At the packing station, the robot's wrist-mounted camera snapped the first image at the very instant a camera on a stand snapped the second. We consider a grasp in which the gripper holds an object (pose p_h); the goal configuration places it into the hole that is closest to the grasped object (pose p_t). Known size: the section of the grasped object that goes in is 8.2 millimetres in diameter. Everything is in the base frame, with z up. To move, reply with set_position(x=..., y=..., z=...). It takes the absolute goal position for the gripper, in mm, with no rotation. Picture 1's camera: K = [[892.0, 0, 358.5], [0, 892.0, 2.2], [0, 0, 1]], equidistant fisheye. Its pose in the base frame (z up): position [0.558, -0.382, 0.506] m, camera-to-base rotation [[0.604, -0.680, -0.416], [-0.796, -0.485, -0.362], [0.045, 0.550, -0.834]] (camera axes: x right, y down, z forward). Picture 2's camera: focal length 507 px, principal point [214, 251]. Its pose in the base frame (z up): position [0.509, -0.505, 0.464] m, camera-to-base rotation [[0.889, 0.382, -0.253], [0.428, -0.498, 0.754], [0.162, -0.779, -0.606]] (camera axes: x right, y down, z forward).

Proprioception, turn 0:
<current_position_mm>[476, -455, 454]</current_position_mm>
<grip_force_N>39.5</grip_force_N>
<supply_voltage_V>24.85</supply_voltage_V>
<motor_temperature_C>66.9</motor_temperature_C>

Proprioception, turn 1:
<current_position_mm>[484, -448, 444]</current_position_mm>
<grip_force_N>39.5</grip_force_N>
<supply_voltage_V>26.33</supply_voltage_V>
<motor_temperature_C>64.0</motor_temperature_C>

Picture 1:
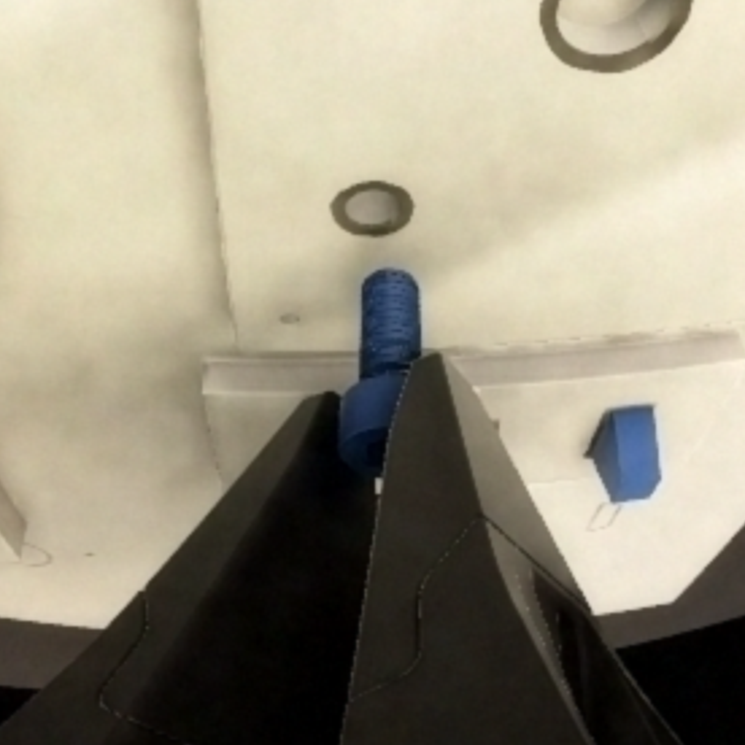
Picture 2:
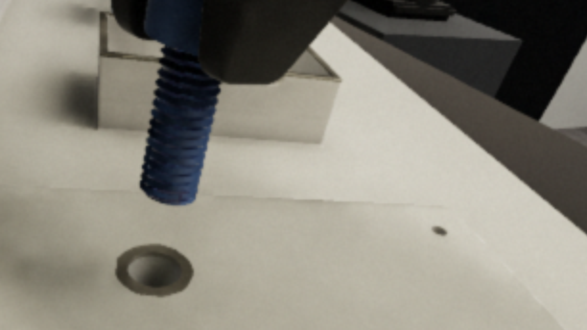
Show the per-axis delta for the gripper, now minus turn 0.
[8, 7, -10]

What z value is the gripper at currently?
444

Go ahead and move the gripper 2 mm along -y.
set_position(x=484, y=-450, z=444)

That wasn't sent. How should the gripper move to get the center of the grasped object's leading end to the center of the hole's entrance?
set_position(x=483, y=-447, z=428)
